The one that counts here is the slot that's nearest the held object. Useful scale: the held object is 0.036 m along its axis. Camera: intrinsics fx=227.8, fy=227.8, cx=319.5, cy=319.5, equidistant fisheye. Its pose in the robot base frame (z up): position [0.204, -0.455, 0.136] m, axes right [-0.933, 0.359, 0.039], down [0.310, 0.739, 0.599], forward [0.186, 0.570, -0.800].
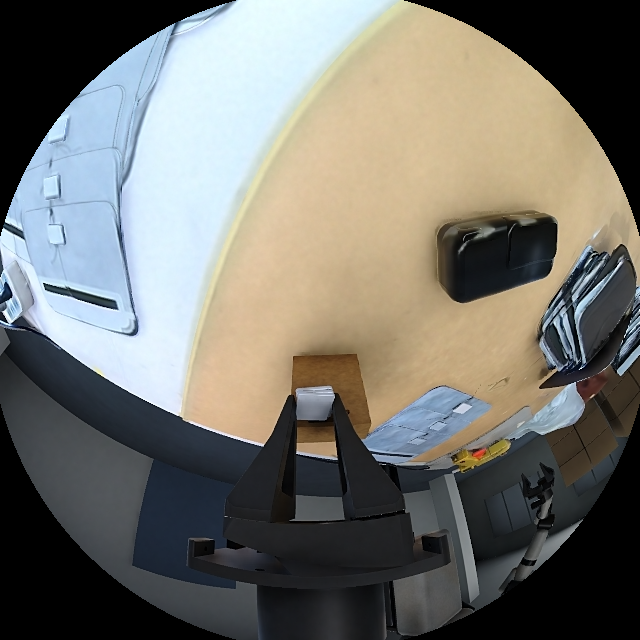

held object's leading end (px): [315, 416]
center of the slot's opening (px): [329, 416]
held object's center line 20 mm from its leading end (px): [315, 403]
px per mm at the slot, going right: 1.5
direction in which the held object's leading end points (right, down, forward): [-0.01, 0.76, 0.65]
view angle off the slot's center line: 29°
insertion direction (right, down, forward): [0.00, 0.80, 0.60]
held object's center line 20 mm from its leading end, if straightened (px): [314, 401]
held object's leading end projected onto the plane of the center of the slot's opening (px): [315, 417]

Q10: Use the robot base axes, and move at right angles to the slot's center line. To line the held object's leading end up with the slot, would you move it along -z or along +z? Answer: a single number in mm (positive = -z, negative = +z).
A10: 0

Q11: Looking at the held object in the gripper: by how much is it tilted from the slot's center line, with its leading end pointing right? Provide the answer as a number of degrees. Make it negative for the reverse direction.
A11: -1

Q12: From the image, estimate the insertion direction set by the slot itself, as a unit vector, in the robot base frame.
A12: [0.36, 0.93, 0.00]

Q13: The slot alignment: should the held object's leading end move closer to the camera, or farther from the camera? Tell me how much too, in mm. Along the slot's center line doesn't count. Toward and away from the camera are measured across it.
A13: 1 mm farther

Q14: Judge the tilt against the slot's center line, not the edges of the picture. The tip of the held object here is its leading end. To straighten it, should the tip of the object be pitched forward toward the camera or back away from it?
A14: The tip should be pitched forward toward the camera.

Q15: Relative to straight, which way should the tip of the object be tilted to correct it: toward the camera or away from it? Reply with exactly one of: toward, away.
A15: toward
